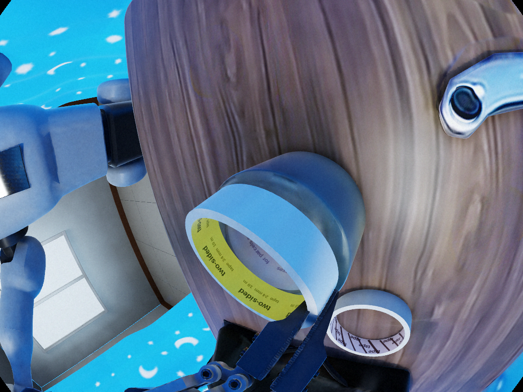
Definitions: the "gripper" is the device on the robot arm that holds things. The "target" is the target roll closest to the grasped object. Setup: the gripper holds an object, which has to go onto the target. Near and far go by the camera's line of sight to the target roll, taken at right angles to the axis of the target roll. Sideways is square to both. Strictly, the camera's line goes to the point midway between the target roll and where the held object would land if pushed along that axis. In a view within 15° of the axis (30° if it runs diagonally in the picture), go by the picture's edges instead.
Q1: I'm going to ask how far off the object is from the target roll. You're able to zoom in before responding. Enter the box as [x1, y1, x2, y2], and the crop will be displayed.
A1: [150, 110, 430, 390]
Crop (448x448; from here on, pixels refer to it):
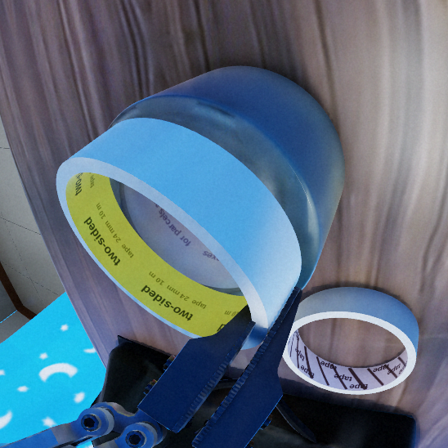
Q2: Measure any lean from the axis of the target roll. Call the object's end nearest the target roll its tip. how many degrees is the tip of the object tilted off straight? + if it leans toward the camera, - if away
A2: +12.7°
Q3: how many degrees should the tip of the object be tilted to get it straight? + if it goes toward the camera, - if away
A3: -12.7°
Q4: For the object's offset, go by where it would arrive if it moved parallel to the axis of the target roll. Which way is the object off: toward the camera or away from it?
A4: Toward the camera, 13.4 mm.
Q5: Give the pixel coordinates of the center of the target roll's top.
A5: (189, 223)
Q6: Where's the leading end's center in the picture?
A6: (186, 225)
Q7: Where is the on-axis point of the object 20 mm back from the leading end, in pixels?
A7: (154, 261)
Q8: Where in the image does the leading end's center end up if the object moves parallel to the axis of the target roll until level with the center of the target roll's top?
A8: (204, 207)
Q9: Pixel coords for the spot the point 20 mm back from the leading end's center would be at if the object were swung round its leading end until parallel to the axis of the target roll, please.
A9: (156, 255)
